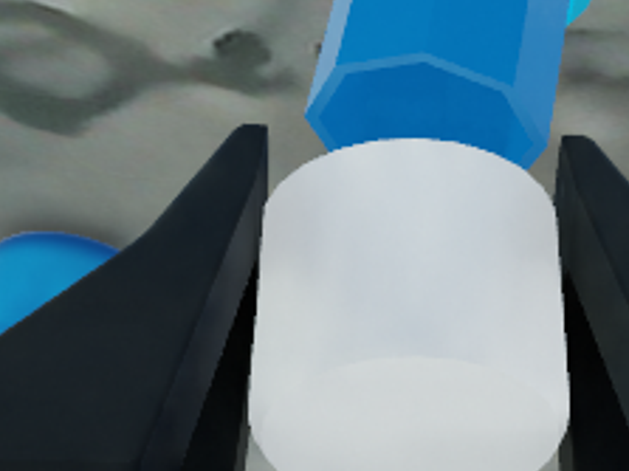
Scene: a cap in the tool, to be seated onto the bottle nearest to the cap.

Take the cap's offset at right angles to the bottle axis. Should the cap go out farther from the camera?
No

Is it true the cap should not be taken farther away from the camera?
Yes

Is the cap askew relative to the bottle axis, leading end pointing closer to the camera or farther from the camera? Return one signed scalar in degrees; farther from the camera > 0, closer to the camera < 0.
3

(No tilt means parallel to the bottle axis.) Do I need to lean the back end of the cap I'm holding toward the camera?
No.

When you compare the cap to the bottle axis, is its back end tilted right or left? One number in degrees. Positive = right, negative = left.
10

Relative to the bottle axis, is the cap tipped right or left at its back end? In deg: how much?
Right, 10°

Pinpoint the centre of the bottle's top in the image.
x=425, y=130

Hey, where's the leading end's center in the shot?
x=408, y=232

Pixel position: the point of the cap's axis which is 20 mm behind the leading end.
x=410, y=400

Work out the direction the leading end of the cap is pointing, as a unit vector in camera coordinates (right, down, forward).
[-0.03, -0.73, 0.68]

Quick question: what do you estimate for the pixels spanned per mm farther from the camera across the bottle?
5.8

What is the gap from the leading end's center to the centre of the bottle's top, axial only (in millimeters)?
8.3 mm

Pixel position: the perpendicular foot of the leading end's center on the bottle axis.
x=411, y=195

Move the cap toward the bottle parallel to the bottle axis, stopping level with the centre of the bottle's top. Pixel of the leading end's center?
x=422, y=167

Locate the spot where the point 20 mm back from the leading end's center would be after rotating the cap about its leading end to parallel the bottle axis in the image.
x=374, y=402
